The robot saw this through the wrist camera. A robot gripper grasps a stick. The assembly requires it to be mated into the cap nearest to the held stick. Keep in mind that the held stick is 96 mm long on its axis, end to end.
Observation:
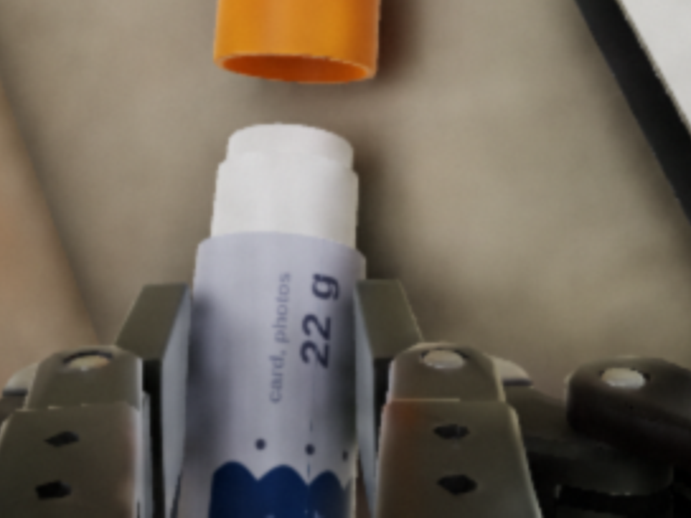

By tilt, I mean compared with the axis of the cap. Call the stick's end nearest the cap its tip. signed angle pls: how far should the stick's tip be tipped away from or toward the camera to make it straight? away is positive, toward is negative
-15°

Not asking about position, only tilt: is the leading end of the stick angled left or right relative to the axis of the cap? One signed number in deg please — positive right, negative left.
+1

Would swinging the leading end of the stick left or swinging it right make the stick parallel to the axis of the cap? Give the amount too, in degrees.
left, 1°

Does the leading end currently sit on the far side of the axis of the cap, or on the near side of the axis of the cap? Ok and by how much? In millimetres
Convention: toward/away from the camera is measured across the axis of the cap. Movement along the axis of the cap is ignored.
Unclear from this view: probably between 3.0 mm to the far side and 13.0 mm to the far side. A closer look or another angle would help.
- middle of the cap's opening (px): (294, 69)
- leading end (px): (290, 147)
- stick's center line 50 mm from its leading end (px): (264, 471)
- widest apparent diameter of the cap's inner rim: 146 px
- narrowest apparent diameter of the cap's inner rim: 25 px
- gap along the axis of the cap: 12.4 mm
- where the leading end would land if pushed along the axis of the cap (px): (295, 74)
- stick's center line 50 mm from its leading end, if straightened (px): (268, 466)
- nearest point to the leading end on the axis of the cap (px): (289, 144)
